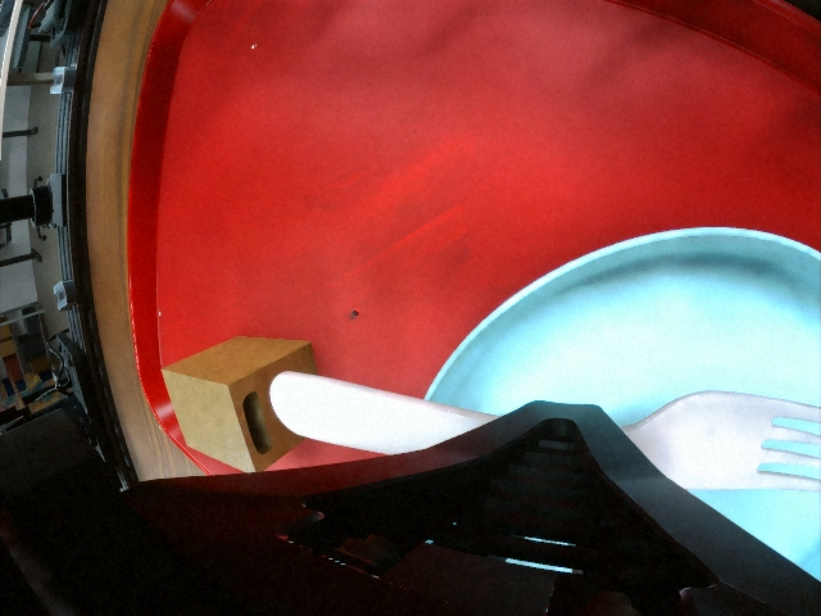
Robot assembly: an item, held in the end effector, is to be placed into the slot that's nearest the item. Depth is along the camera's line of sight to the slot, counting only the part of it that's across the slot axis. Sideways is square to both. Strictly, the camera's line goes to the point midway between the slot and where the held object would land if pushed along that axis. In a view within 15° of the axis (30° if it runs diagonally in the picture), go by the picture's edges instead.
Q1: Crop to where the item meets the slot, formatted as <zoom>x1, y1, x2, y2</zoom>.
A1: <zoom>130, 120, 550, 540</zoom>
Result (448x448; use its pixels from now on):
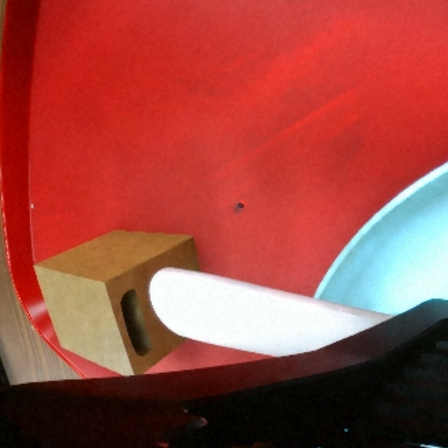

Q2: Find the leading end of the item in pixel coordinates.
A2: [153, 298]

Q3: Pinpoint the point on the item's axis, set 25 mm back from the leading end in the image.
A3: [215, 311]

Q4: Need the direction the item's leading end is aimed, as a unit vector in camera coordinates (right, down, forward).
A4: [-0.88, 0.00, 0.47]

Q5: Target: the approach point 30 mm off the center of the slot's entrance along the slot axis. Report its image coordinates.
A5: [199, 342]

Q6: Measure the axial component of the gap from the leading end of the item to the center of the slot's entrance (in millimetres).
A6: 17

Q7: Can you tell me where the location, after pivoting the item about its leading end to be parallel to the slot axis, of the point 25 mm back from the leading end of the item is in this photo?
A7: [216, 310]

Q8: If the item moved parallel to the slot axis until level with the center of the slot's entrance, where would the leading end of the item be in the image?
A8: [119, 290]

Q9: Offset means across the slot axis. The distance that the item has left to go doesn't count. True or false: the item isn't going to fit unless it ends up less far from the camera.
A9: False

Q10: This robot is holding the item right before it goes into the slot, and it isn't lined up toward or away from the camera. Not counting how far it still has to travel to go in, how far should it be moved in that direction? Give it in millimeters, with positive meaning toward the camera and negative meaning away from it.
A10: -11 mm
